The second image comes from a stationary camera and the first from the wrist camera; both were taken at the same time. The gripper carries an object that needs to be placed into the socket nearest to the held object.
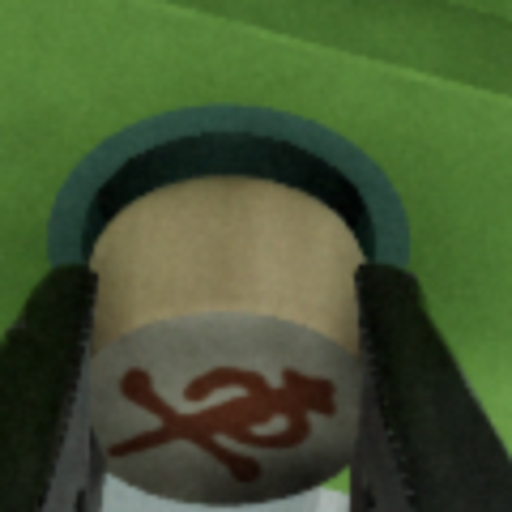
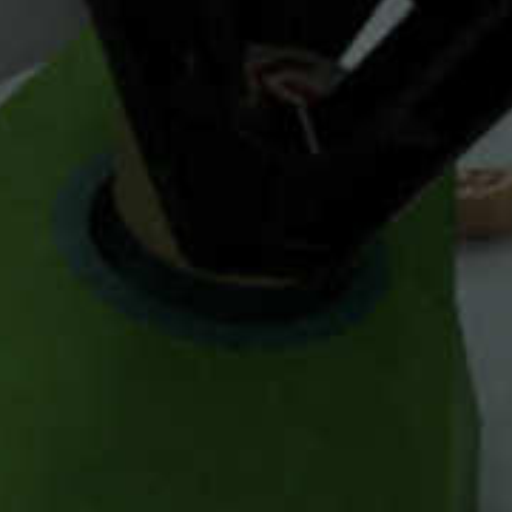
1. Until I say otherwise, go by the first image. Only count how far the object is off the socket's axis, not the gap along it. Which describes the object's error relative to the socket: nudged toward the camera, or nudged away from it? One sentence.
It's nudged toward the camera.

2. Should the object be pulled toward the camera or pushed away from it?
pushed

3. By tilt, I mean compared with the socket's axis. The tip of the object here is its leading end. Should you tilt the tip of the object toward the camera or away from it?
away

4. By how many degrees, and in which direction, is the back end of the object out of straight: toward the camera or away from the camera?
4°, away from the camera
